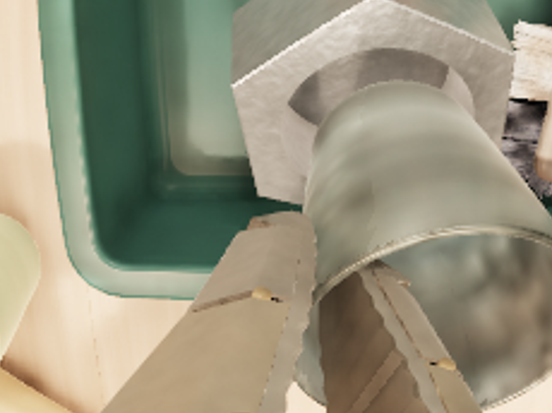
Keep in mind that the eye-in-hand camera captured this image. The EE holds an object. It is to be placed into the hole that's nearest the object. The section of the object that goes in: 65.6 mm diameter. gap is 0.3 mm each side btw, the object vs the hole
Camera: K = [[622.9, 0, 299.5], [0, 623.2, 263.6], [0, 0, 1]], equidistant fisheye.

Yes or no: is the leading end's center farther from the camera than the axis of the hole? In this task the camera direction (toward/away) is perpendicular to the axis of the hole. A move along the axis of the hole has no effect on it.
Yes

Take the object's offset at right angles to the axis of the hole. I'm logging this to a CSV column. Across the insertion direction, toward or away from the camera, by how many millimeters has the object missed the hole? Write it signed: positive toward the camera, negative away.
-5.6

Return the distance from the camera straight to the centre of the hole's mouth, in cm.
21.0 cm

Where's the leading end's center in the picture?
(393, 149)

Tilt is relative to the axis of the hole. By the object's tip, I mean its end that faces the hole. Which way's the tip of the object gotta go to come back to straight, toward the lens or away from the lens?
Toward

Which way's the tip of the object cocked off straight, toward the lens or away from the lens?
Away

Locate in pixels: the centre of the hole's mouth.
(379, 128)

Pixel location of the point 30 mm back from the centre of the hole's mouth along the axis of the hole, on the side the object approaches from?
(395, 195)

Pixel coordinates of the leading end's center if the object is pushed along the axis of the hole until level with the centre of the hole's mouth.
(390, 138)

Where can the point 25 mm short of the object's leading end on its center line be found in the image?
(407, 197)
